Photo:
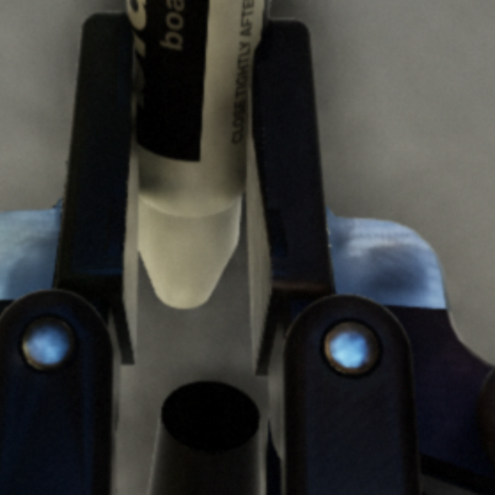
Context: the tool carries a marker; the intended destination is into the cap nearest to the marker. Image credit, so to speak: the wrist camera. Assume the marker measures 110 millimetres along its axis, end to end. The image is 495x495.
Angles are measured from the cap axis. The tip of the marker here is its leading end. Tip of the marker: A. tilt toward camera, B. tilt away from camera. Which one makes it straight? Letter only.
A
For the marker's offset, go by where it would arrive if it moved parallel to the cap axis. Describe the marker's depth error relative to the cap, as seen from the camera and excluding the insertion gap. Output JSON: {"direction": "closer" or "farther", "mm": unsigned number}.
{"direction": "farther", "mm": 1.3}
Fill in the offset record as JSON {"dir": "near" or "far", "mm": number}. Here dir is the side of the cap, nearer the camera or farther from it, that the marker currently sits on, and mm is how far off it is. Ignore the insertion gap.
{"dir": "far", "mm": 1.3}
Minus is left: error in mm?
-5.0 mm
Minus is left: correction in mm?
5.0 mm
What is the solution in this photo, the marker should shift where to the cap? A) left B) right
B
